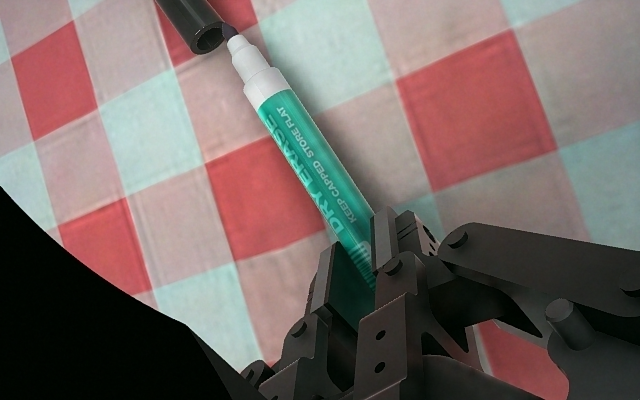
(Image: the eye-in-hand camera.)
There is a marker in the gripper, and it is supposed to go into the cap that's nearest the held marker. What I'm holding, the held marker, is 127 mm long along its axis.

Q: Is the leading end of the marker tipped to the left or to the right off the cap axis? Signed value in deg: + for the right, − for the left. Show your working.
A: Leading end at (223,23)
50 mm back along its center line: (296,134)
If it were straight, that would be at (305,127)
The difference has a component of 11.2 px to the left
At about 2.91 px/mm, that's 11.2 / 2.91 = 3.8 mm
Its rear end leans asin(3.8 / 50) = 4° that way, so its leading end points to the right
Final answer: 4
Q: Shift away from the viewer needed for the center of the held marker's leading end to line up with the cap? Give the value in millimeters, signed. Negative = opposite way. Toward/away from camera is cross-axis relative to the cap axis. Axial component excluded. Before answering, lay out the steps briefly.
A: Leading end at (223,23), cap at (209,39)
Gap along the axis ≈ 0.9 mm
Pushed straight in, it lands at (222,21)
Its miss has a component of 6.0 px toward the viewer
Scale that way ≈ 1.5 px/mm
Offset = 6.0 / 1.5 = 4.0 mm
Final answer: 4.0
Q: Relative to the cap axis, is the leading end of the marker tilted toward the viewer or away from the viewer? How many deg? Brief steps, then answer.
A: Leading end at (223,23)
50 mm back along its center line: (296,134)
If it were straight, that would be at (305,127)
The difference has a component of 0.6 px away from the viewer
At about 0.92 px/mm, that's 0.6 / 0.92 = 0.7 mm
Its rear end leans asin(0.7 / 50) = 1° that way, so its leading end points toward the viewer
Final answer: 1 deg toward
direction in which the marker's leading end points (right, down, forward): [-0.53, -0.83, 0.18]
